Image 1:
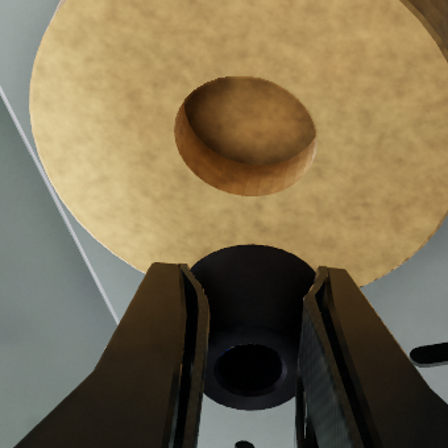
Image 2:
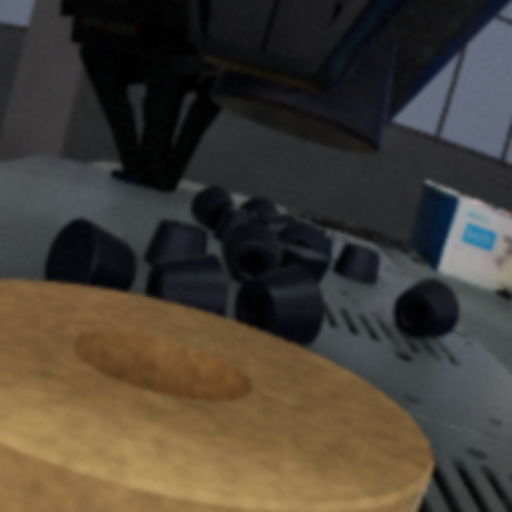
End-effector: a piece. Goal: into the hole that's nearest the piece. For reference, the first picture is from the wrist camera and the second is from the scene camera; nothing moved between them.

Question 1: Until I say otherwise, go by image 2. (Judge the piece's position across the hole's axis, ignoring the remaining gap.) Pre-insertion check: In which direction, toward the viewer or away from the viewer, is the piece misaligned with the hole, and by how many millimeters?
Away from the viewer, 3 mm

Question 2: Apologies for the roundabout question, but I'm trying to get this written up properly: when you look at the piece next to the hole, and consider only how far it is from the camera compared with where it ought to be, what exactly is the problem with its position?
It's too far from the camera

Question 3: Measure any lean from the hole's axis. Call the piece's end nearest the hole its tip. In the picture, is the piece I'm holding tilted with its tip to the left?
Yes

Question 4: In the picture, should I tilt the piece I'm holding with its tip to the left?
No

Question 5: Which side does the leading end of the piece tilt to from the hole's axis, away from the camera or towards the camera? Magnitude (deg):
towards, 6.7°

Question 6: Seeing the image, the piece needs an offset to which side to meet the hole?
The left

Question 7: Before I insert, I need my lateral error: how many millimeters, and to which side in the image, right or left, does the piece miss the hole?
6 mm, right
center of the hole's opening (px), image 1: (245, 137)
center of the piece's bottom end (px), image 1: (251, 299)
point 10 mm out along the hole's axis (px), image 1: (234, 180)
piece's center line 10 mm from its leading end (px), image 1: (250, 355)
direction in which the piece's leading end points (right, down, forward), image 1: [0.03, -0.65, 0.76]
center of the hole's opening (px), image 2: (163, 363)
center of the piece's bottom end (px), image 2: (293, 125)
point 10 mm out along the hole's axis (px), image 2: (187, 273)
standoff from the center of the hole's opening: 28 mm
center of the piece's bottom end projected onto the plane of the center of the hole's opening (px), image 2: (221, 371)
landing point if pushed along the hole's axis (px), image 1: (279, 171)

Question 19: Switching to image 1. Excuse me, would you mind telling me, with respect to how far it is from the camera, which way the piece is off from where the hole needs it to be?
Too far from the camera

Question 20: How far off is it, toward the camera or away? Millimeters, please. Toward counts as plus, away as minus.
-4 mm
